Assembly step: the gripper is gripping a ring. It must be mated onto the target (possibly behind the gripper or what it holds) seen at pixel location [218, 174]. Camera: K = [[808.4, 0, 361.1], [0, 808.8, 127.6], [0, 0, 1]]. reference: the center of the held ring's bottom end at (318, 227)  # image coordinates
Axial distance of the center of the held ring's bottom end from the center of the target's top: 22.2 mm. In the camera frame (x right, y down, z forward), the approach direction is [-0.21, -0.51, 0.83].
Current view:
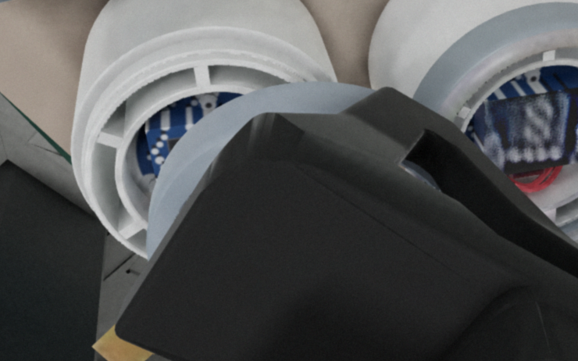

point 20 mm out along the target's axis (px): (225, 236)
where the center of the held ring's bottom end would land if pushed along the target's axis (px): (300, 161)
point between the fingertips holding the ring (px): (326, 240)

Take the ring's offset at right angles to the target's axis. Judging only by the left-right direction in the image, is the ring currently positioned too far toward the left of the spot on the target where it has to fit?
No

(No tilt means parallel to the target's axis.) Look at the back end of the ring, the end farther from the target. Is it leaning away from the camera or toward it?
Toward it

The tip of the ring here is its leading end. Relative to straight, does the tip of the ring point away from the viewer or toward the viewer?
away

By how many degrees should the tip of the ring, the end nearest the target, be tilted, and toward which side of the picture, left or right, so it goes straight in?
11° to the left

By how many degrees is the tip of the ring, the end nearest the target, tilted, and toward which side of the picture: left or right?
11° to the right
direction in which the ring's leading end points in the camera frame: [-0.02, -0.50, 0.86]
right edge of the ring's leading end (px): (483, 212)
